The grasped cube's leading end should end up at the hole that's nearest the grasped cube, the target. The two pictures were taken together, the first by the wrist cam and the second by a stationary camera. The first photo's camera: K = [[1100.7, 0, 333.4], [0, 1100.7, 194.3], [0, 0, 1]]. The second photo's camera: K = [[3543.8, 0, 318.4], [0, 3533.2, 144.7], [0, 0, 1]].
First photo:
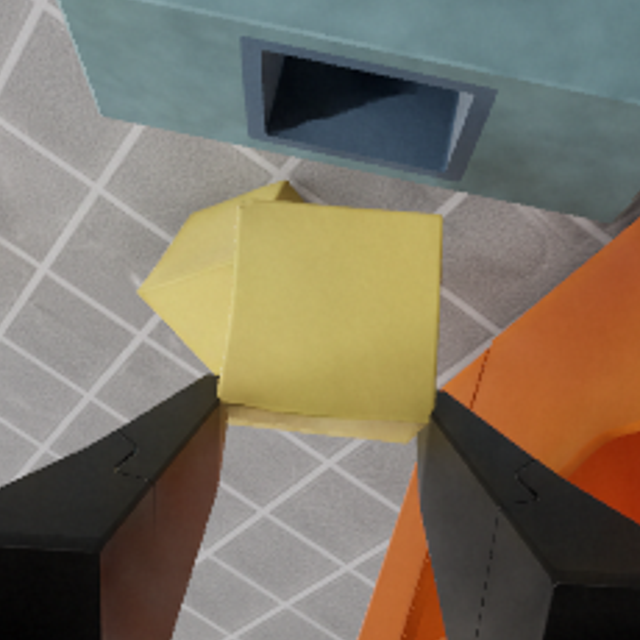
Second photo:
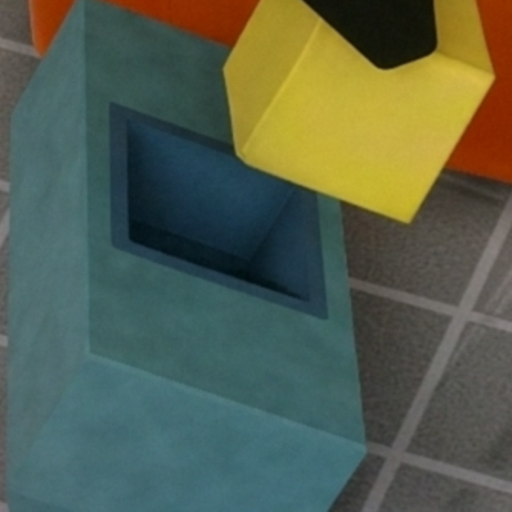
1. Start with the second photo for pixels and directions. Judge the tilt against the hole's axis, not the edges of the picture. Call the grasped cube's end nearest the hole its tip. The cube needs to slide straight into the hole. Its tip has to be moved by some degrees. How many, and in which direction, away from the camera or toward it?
8 degrees, away from the camera.

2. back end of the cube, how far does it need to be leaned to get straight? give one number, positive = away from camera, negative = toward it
-8°

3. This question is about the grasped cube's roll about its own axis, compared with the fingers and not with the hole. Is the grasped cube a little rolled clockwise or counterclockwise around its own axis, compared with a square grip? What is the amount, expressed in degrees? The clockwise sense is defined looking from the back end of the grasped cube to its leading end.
clockwise, 2°

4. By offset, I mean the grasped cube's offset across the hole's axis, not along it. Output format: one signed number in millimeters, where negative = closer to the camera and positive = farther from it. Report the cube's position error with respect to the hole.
3.3

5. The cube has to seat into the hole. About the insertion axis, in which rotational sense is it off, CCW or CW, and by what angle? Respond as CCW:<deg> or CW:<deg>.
CW:2

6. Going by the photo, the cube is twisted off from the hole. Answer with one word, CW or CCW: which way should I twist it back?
CCW
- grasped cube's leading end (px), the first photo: [334, 236]
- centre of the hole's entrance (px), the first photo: [360, 116]
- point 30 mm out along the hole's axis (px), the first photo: [326, 272]
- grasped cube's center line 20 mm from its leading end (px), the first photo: [327, 343]
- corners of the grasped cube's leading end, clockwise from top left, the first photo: [237, 196], [445, 213], [416, 269], [239, 255]
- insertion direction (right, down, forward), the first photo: [0.20, -0.92, 0.34]
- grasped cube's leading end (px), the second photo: [313, 146]
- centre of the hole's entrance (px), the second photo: [216, 209]
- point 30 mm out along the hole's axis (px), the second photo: [290, 88]
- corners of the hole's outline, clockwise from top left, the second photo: [125, 117], [299, 180], [311, 304], [128, 241]
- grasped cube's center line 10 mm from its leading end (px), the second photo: [338, 101]
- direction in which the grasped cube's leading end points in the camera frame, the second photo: [-0.44, 0.81, 0.40]
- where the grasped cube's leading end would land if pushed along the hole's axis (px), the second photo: [263, 226]
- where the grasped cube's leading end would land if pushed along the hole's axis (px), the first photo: [356, 136]
